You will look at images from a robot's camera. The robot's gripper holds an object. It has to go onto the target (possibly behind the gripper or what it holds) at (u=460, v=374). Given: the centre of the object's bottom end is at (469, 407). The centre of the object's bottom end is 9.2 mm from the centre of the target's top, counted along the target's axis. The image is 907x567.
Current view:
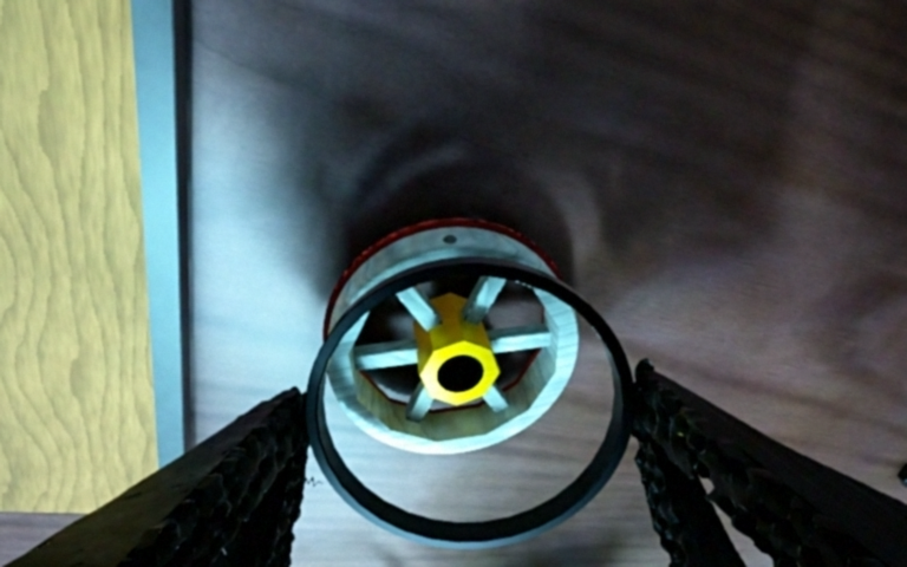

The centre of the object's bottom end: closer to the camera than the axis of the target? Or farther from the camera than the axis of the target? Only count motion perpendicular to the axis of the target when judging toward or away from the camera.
farther
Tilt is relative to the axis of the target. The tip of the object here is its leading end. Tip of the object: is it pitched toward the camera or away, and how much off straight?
Away, 11°
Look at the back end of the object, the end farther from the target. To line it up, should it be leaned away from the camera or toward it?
Away
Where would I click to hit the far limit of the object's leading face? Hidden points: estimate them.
(497, 526)
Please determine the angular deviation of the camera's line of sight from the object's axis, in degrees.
33 degrees
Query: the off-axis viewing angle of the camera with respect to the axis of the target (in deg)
40 degrees
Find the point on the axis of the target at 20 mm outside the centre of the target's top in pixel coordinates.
(476, 436)
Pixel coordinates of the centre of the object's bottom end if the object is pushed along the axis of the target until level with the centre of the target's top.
(462, 381)
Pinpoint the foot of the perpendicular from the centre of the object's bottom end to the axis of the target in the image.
(467, 400)
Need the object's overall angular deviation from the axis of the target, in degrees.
12 degrees
